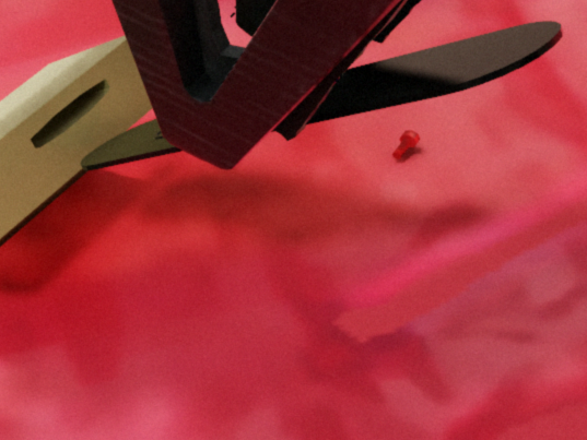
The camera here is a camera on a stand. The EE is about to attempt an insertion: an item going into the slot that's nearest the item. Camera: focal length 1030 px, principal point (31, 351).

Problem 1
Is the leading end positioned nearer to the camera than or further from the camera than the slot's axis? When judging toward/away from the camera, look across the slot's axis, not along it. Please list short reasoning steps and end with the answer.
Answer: Leading end at (98, 150), slot at (71, 113)
Gap along the axis ≈ 2.3 mm
Pushed straight in, it lands at (89, 152)
Its miss has a component of 7.8 px further from the camera
Scale that way ≈ 4.84 px/mm
Offset = 7.8 / 4.84 = 1.6 mm
=> further
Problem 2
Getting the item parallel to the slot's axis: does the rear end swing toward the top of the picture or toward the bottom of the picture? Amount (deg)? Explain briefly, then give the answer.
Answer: Leading end at (98, 150)
50 mm back along its center line: (363, 88)
If it were straight, that would be at (358, 87)
The difference has a component of 2.1 px toward the bottom of the picture
At about 8.39 px/mm, that's 2.1 / 8.39 = 0.3 mm
Its rear end leans asin(0.3 / 50) = 0° that way
=> 0 deg
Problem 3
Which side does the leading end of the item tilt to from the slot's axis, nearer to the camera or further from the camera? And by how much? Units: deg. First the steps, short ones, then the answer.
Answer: If it were straight, the item would be seen about 40° from end-on
It's seen about 41° from end-on
Its rear end leans 41 - 40 = 1° further from the camera, so its leading end points nearer to the camera
=> 1 deg nearer
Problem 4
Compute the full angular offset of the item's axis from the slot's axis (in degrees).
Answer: 1
